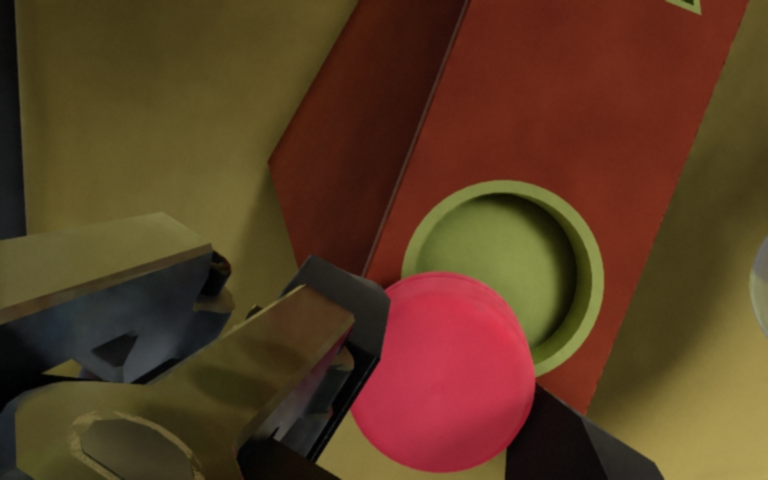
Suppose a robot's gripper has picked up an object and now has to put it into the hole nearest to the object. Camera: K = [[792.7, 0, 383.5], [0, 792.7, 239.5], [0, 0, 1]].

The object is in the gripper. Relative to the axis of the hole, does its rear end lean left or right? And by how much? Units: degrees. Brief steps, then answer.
Leading end at (439, 353)
10 mm back along its center line: (439, 372)
If it were straight, that would be at (445, 365)
The difference has a component of 6.0 px left
At about 5.73 px/mm, that's 6.0 / 5.73 = 1.0 mm
Its rear end leans asin(1.0 / 10) = 6° that way, so its leading end points right
=> Left, 6 degrees
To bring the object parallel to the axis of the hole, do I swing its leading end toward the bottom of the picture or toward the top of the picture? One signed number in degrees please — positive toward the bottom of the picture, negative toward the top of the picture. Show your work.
Leading end at (439, 353)
10 mm back along its center line: (439, 372)
If it were straight, that would be at (445, 365)
The difference has a component of 7.0 px toward the bottom of the picture
At about 5.68 px/mm, that's 7.0 / 5.68 = 1.2 mm
Its rear end leans asin(1.2 / 10) = 7° that way, so its leading end points toward the top of the picture
=> 7
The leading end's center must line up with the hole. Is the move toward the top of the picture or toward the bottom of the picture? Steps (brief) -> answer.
Leading end at (439, 353), hole at (502, 282)
Gap along the axis ≈ 7.8 mm
Pushed straight in, it lands at (435, 345)
Its miss has a component of 63.0 px toward the bottom of the picture
Scale that way ≈ 5.06 px/mm
Offset = 63.0 / 5.06 = 12.5 mm
=> Up
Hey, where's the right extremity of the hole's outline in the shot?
(592, 282)
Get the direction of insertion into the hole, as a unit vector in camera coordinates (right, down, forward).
[-0.03, -0.06, 1.00]
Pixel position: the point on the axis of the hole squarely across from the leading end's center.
(510, 287)
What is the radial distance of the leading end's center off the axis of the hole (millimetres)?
18.2 mm
